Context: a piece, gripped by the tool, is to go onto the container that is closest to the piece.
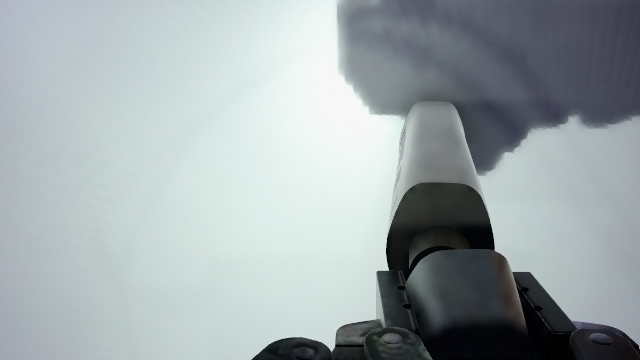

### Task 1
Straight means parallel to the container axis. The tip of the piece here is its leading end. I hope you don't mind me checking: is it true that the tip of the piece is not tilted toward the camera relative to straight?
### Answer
No
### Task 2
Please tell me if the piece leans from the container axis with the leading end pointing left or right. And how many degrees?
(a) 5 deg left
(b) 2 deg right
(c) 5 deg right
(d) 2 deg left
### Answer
a
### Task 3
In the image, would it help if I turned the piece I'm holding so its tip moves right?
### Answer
Yes
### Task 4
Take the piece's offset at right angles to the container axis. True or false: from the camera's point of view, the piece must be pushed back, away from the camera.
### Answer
False
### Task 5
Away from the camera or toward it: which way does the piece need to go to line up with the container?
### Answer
toward
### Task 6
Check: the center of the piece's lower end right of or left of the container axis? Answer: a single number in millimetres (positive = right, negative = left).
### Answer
3.1
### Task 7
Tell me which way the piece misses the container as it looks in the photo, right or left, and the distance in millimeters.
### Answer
Right, 3.1 millimeters
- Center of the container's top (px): (441, 274)
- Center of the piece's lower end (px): (456, 308)
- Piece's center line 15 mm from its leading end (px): (466, 356)
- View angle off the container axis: 31 deg
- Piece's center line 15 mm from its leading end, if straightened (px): (460, 343)
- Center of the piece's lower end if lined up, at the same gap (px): (442, 290)
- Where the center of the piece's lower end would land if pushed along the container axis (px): (454, 292)
